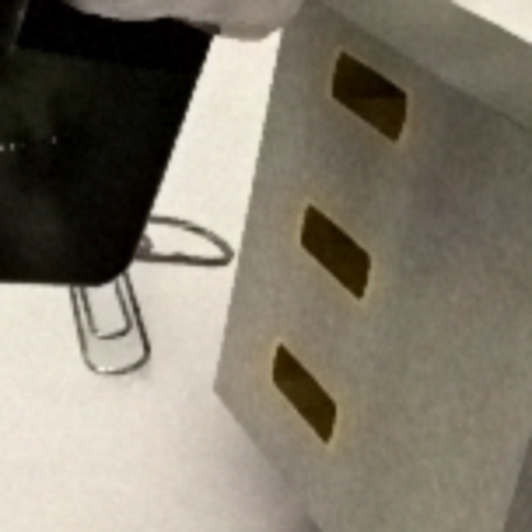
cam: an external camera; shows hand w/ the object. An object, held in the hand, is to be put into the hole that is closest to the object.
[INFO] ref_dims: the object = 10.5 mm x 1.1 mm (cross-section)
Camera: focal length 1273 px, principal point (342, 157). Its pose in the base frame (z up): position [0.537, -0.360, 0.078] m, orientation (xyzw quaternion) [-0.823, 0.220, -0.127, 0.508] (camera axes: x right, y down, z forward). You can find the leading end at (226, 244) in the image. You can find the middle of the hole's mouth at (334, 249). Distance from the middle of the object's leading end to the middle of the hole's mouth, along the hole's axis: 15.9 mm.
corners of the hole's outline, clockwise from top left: (307, 199), (373, 257), (362, 303), (298, 243)
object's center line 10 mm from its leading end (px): (147, 237)
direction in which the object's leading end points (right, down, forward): [0.73, 0.12, 0.67]
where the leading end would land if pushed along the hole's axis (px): (354, 238)
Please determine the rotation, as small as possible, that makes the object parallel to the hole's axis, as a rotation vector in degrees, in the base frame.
[-2, -11, -7]
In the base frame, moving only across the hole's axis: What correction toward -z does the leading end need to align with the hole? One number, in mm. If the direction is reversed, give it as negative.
3.0
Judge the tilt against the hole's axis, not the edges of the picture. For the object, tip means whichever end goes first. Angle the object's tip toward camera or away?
toward
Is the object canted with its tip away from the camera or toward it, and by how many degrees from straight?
Tip away from the camera, 11°
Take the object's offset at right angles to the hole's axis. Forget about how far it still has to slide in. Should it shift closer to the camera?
No
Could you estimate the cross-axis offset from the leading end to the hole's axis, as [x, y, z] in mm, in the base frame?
[-0.8, 3.4, -3.0]
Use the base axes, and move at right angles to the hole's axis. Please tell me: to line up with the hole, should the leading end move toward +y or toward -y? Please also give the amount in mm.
+y, 3.4 mm
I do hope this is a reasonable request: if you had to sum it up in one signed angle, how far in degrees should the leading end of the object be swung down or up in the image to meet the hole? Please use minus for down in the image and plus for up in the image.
+7°
